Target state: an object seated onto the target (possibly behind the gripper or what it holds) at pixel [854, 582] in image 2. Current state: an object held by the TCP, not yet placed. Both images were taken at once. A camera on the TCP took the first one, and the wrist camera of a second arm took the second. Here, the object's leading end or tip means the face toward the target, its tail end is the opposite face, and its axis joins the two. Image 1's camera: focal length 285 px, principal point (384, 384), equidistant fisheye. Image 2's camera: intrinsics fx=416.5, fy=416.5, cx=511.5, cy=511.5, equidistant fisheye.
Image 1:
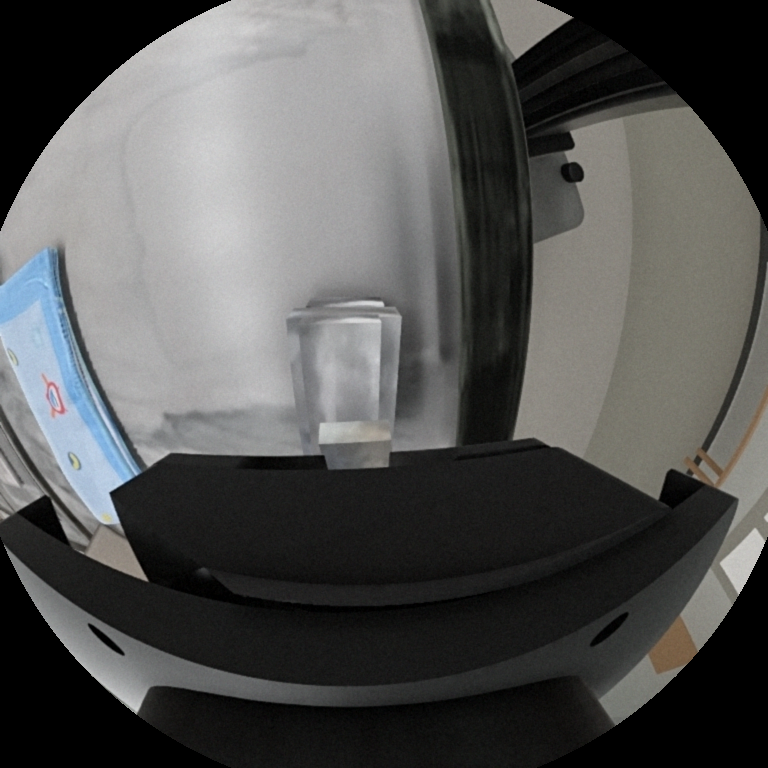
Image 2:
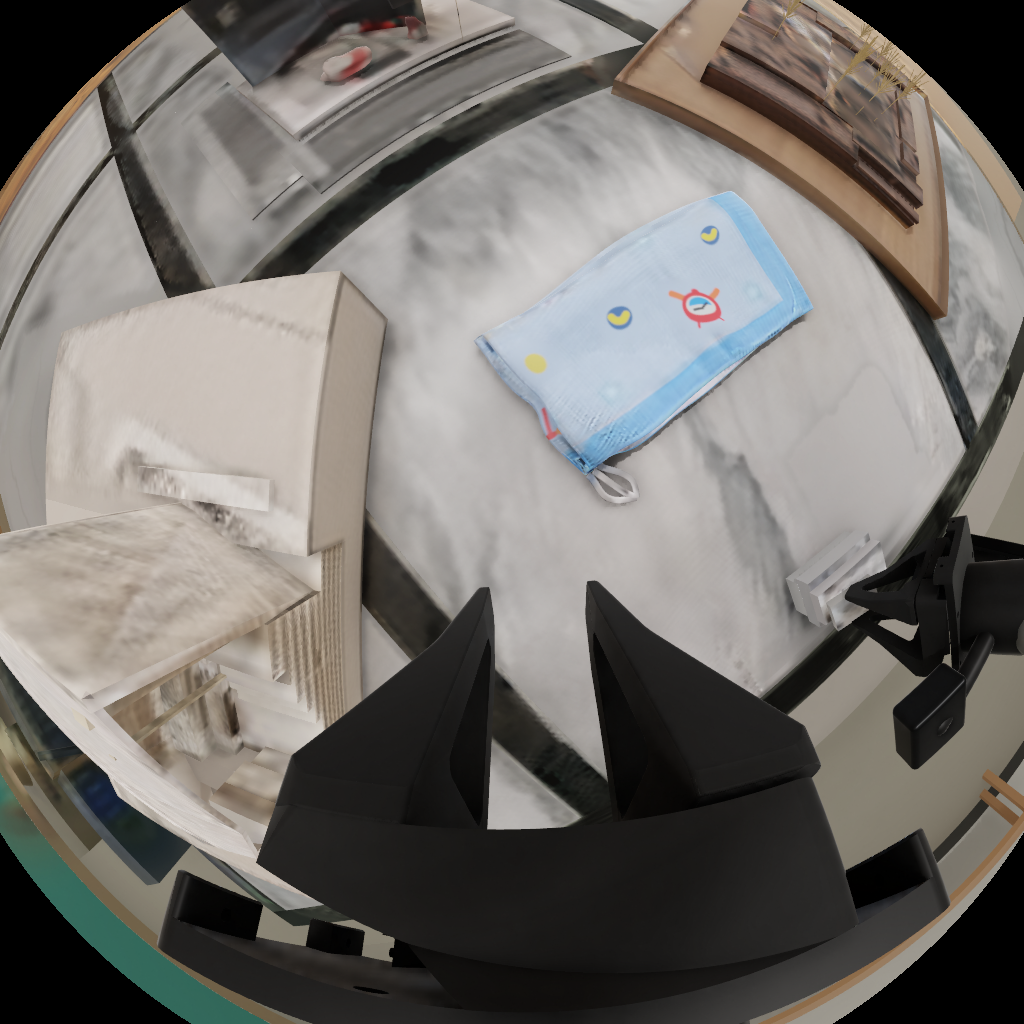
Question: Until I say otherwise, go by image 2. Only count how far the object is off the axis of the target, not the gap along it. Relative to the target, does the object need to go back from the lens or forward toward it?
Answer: Back from the lens, 4.4 mm.
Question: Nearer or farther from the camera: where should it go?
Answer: farther
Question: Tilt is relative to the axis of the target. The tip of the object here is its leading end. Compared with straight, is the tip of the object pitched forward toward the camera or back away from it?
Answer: The tip is pitched back away from the camera.
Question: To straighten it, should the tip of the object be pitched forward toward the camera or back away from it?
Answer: The tip should be pitched forward toward the camera.
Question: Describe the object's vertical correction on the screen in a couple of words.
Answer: Move it up
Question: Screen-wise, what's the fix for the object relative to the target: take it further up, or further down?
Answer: Take it further up on the screen.
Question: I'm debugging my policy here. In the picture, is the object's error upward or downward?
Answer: Downward
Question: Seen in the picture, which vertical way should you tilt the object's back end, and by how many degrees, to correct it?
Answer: Up, 11°
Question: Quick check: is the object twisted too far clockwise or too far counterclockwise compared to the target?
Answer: counterclockwise
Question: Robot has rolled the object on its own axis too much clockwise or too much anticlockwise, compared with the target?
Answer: anticlockwise
